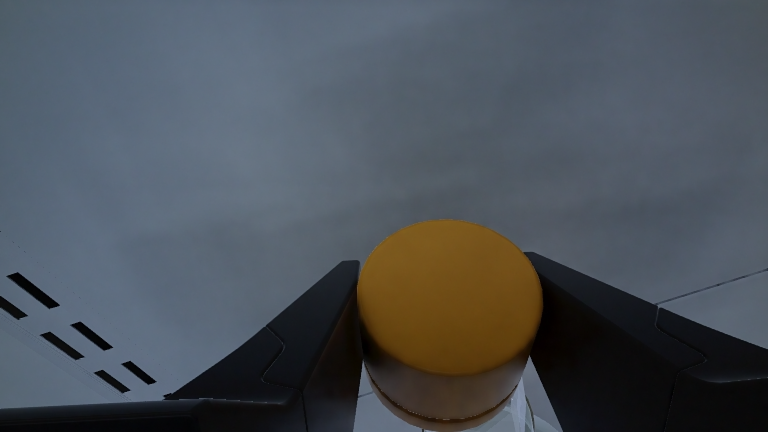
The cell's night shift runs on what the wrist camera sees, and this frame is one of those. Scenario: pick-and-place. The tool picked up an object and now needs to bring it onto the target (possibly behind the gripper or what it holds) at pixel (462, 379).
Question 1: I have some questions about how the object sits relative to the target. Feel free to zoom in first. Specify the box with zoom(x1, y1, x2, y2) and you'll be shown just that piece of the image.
zoom(310, 162, 580, 432)
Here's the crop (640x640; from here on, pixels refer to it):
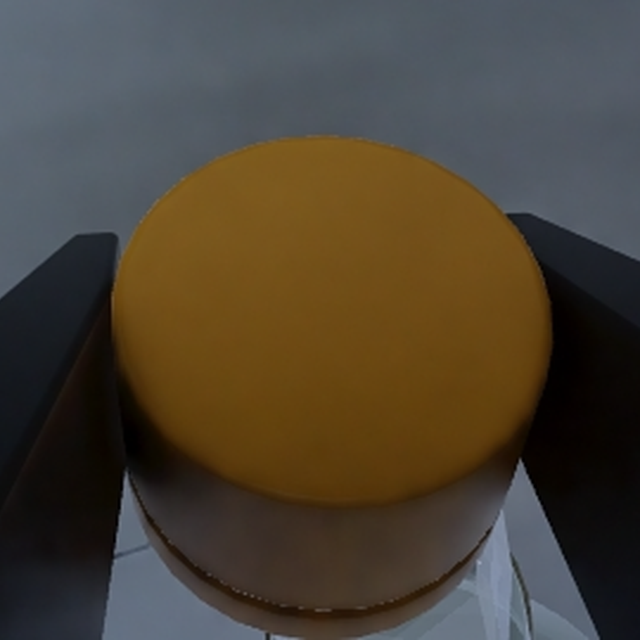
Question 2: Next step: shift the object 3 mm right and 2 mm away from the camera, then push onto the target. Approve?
No. Swing the object's tail end 12.2° left and 6.5° away from the camera, pivoting on its bottom. Then make that move, and push it straight on.
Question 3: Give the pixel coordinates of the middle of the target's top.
x=362, y=514
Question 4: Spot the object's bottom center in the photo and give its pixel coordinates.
x=312, y=452
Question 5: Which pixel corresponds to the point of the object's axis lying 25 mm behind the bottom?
x=329, y=299
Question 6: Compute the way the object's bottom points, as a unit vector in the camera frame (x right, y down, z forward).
[0.04, 0.67, 0.74]
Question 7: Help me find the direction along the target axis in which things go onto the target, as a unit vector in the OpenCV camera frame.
[0.27, 0.69, 0.67]
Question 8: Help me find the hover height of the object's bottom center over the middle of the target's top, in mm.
17 mm
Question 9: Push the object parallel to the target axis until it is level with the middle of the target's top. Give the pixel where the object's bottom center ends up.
x=343, y=537
